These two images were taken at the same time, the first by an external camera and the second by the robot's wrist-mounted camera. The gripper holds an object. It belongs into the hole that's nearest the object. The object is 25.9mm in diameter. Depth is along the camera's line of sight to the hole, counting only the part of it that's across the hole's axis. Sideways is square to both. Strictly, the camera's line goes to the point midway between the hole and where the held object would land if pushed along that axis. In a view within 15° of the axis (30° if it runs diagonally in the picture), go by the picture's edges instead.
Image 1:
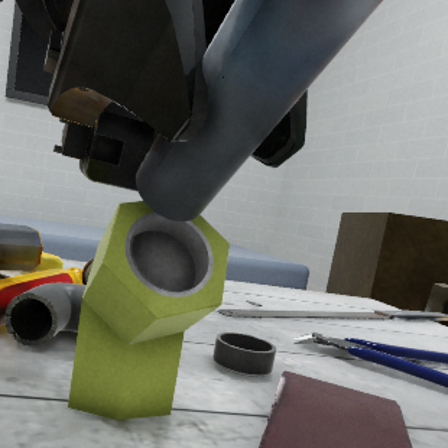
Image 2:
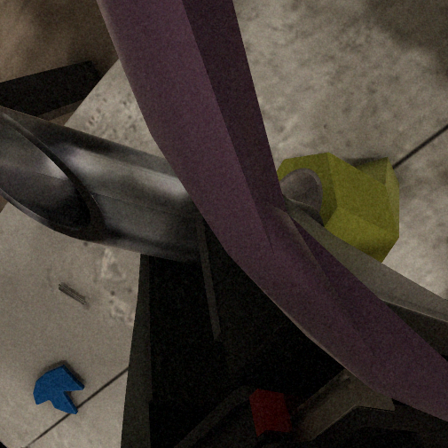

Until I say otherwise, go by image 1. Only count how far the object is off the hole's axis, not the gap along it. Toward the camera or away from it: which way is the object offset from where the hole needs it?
Away
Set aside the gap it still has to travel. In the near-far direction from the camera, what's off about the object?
It's too far from the camera.
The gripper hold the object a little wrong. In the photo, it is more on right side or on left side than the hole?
Left side
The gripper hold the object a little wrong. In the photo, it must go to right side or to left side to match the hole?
Right side
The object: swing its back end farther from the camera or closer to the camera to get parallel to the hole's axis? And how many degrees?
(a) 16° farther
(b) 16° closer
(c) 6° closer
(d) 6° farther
c
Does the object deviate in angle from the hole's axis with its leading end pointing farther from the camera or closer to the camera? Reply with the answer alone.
Closer
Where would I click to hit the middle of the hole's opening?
(170, 252)
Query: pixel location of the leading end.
(170, 190)
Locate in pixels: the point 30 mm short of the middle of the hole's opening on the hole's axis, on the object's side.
(210, 206)
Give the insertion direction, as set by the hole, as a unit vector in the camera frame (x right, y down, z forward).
[-0.31, 0.41, 0.86]
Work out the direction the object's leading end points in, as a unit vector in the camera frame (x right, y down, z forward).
[-0.37, 0.47, 0.80]
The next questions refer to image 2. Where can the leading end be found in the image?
(296, 243)
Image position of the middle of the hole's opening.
(290, 209)
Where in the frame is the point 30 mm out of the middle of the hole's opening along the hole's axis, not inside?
(222, 177)
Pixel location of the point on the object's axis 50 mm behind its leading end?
(157, 207)
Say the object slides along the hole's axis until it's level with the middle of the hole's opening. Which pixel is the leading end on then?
(309, 249)
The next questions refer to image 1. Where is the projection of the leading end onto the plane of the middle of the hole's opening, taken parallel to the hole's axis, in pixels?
(164, 199)
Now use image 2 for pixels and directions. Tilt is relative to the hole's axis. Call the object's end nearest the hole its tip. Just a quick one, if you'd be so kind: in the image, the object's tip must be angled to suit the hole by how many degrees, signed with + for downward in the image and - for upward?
+6°
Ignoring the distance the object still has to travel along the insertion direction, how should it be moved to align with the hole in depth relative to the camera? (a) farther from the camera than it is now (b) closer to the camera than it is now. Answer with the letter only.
a
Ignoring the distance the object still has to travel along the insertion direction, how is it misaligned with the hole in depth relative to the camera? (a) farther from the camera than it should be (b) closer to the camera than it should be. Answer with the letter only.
b
